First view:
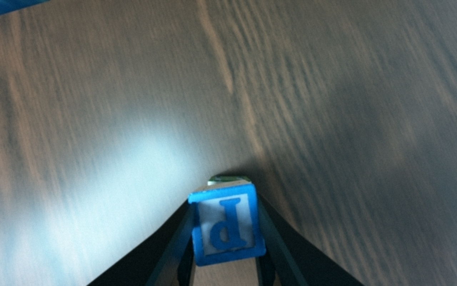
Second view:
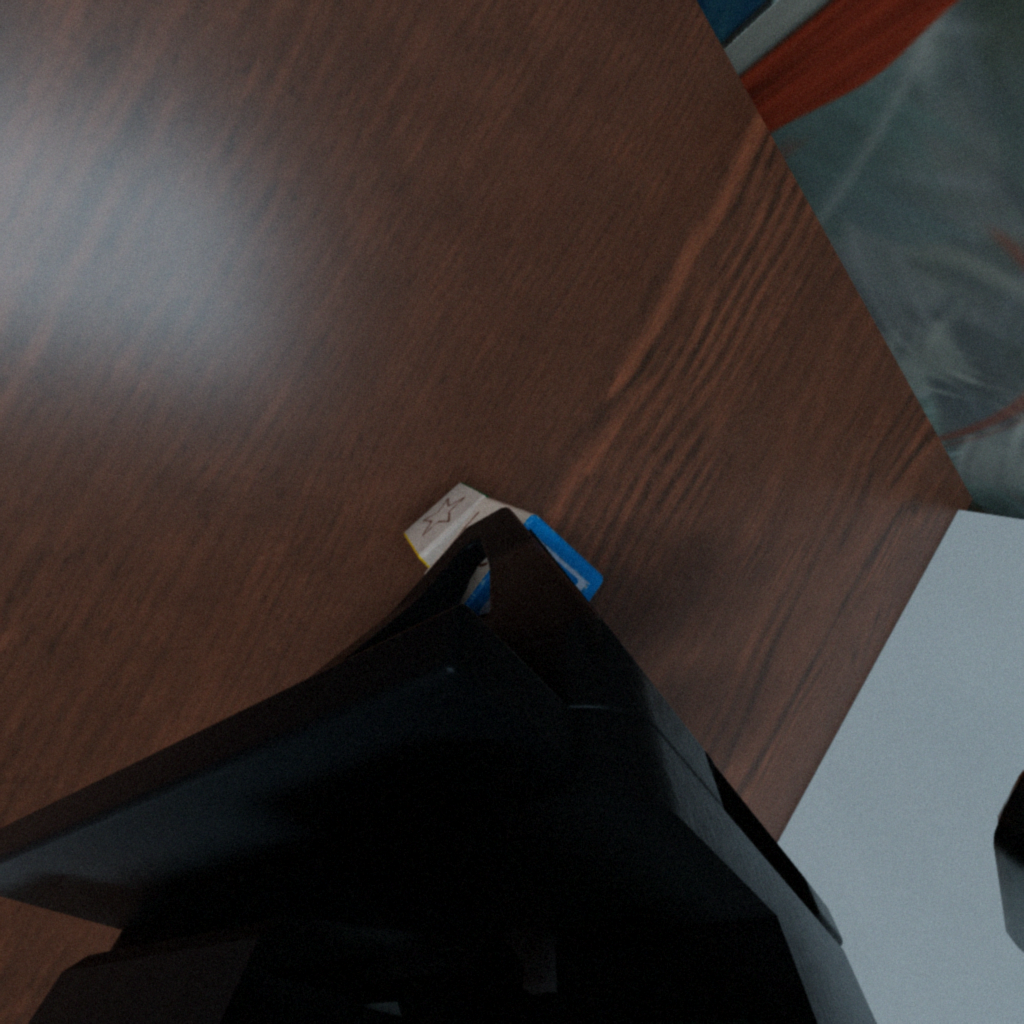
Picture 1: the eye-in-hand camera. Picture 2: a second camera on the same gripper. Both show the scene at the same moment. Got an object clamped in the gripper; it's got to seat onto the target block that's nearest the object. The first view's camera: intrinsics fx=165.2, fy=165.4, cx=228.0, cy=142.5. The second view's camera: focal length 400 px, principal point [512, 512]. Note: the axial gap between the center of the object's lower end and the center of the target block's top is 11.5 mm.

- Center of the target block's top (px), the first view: [229, 203]
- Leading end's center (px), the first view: [225, 208]
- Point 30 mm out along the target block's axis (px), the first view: [231, 219]
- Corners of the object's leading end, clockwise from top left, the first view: [198, 186], [246, 179], [254, 230], [204, 238]
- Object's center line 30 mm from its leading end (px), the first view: [226, 223]
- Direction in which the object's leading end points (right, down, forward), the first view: [-0.02, 0.16, 0.99]
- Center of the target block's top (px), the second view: [481, 555]
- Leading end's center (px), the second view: [488, 561]
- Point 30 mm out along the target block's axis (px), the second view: [517, 590]
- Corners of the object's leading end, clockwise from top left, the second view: [484, 493], [547, 549], [492, 625], [420, 576]
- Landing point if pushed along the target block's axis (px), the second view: [476, 550]
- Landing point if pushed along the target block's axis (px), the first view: [225, 203]

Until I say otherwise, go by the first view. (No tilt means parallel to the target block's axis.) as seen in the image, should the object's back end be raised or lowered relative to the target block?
it should be lowered.

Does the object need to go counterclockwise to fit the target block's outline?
No

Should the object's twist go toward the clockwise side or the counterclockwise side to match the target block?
clockwise

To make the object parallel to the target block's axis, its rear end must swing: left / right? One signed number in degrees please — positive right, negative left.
0

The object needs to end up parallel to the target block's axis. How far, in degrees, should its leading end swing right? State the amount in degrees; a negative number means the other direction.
0
